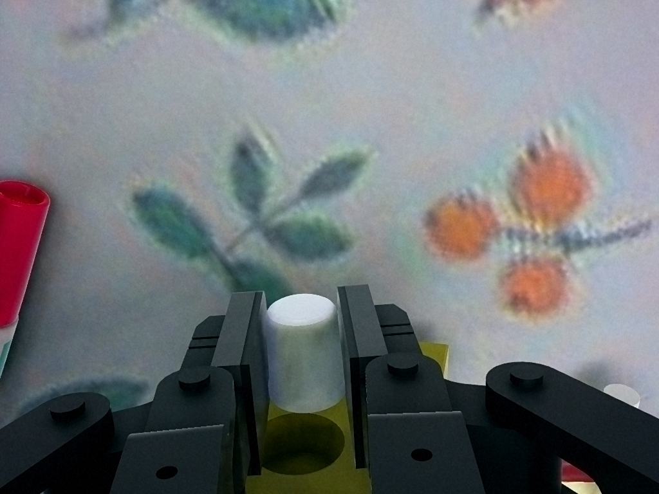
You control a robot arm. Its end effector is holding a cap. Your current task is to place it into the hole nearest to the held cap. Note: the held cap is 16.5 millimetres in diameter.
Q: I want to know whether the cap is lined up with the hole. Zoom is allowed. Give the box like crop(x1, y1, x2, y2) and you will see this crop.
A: crop(190, 214, 470, 494)
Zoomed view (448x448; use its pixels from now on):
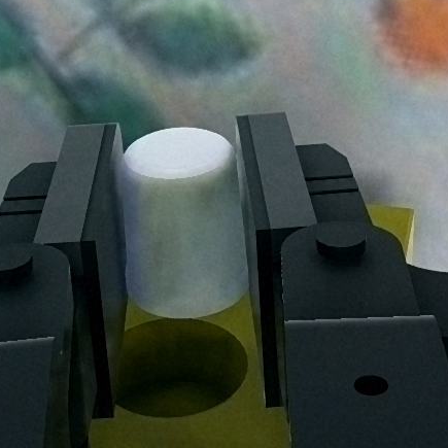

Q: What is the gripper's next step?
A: Move the cap 2.9 mm left and 3.2 mm away from the camera. Then push it straight in.
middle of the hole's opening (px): (172, 364)
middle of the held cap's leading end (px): (188, 281)
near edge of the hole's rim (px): (174, 417)
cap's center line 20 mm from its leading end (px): (177, 148)
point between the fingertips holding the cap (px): (182, 205)
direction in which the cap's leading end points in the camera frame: [0.06, 0.92, 0.39]
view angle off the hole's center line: 51 degrees
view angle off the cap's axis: 56 degrees
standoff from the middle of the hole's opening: 16.1 mm
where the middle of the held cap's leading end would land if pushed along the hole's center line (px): (193, 378)
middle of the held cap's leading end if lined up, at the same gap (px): (166, 269)
